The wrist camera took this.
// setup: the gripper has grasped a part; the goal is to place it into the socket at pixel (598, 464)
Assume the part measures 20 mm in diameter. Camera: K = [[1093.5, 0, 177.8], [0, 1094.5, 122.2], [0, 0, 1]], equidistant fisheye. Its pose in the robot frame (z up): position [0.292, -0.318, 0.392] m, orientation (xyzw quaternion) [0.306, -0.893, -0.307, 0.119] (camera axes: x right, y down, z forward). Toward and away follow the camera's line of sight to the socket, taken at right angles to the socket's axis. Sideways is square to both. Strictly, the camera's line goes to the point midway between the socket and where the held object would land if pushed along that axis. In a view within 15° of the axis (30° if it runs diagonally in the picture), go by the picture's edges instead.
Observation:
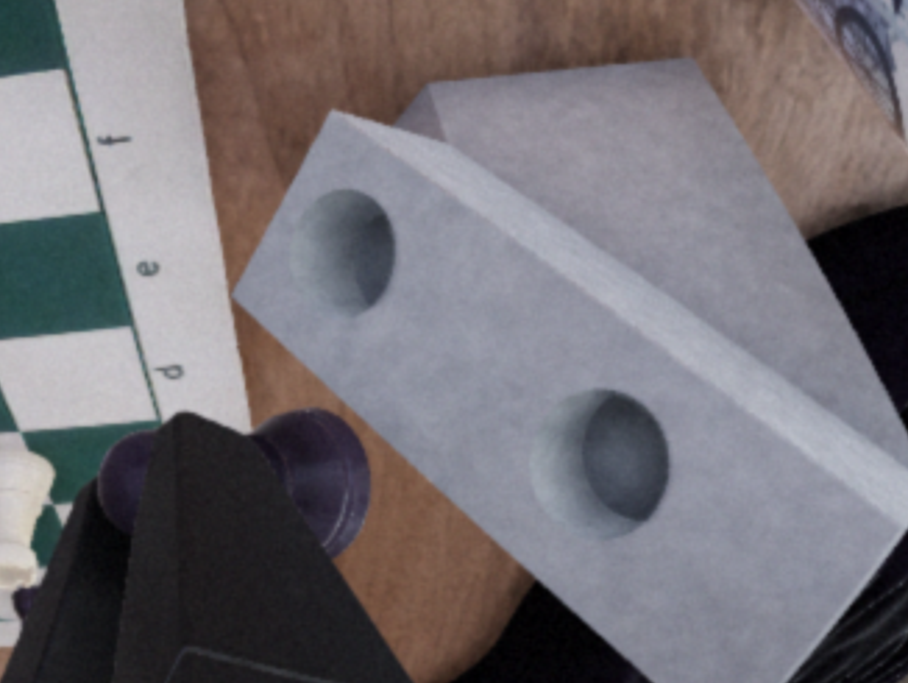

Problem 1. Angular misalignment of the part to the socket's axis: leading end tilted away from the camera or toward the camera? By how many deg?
3° toward
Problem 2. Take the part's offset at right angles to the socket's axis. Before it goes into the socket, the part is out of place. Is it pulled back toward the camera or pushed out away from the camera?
Pushed out
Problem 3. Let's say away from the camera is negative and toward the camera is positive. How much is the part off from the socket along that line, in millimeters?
-25 mm
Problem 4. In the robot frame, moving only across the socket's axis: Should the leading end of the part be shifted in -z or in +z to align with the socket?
+z
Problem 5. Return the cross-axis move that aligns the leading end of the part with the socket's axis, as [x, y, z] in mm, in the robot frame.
[-5.2, -21.8, 11.1]
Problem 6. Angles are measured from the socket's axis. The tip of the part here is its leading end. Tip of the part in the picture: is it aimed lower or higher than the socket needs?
lower
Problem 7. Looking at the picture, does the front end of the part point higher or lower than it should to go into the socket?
lower
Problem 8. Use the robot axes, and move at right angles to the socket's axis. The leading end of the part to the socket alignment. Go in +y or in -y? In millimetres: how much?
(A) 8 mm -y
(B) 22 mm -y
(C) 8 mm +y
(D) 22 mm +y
B
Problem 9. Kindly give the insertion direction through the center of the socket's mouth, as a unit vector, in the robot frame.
[-0.91, 0.00, -0.42]
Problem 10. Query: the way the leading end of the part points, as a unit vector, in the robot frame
[-0.94, -0.01, -0.33]
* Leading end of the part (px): (308, 486)
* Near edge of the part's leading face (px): (371, 474)
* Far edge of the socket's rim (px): (531, 478)
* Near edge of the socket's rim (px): (668, 449)
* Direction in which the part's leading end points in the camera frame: [0.74, 0.24, 0.63]
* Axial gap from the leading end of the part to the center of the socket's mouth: 33 mm
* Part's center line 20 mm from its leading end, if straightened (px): (198, 500)
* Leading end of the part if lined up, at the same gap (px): (485, 492)
